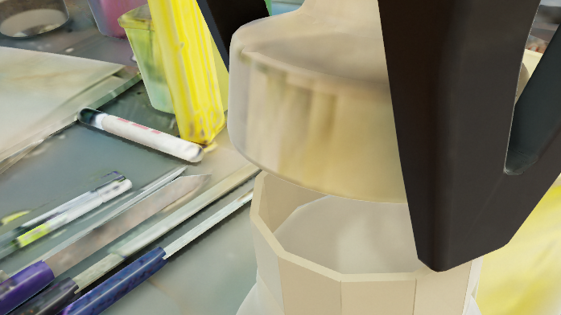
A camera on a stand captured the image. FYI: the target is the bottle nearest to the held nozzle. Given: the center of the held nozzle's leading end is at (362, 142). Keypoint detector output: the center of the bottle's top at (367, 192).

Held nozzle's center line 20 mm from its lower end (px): (375, 18)
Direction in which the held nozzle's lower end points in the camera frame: [-0.05, 0.90, 0.44]
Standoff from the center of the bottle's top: 6.6 mm
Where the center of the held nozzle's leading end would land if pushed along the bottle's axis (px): (362, 174)
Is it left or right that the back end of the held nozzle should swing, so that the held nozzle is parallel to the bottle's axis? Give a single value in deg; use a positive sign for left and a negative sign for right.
5
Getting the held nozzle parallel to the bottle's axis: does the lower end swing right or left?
Right
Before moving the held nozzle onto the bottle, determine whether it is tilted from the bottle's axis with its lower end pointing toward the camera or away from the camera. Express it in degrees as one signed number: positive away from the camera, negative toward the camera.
-10
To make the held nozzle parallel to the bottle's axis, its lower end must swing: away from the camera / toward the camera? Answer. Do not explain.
Away
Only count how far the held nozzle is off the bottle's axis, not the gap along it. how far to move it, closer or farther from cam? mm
closer, 4.7 mm
